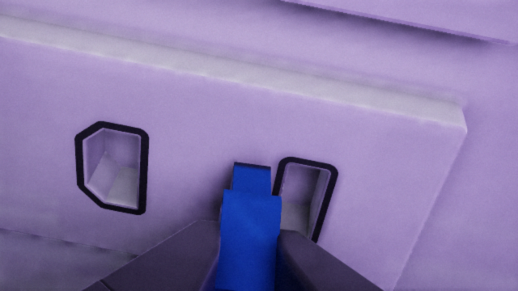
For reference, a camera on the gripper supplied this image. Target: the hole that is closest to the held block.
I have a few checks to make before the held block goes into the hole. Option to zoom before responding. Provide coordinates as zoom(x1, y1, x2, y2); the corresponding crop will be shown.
zoom(100, 1, 390, 291)
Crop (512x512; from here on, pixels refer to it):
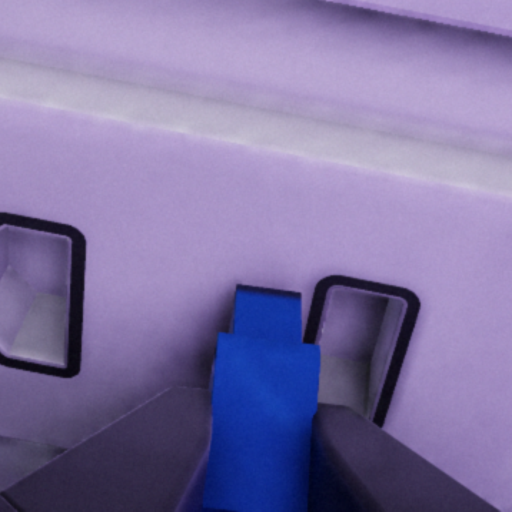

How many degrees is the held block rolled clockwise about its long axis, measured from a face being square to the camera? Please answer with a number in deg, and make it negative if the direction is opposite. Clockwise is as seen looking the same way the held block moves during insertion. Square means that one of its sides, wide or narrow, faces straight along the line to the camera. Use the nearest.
6

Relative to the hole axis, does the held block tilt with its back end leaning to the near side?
yes

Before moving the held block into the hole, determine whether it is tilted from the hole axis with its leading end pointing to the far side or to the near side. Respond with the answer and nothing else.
far side

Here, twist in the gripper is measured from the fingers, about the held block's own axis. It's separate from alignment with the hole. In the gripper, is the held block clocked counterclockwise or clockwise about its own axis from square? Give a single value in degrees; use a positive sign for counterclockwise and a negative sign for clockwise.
-1

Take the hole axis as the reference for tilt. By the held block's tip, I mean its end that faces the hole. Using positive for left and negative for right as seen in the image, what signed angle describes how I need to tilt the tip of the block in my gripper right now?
-6°

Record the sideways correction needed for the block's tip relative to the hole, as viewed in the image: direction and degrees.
Right, 6°

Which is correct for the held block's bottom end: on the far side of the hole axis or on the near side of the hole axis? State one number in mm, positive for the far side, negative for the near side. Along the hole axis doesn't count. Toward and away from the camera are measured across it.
-1.7

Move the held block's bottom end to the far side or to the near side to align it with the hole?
far side

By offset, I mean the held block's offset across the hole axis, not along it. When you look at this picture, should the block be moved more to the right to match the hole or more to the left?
right

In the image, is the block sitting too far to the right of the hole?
No
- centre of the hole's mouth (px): [350, 360]
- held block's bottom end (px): [256, 354]
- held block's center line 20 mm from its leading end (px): [249, 499]
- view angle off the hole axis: 43°
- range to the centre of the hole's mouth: 11.6 cm
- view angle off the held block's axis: 42°
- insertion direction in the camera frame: [0.12, -0.61, 0.79]
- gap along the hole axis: 2.9 mm
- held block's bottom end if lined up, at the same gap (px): [348, 379]
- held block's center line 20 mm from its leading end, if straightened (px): [226, 501]
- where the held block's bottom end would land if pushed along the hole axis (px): [259, 335]
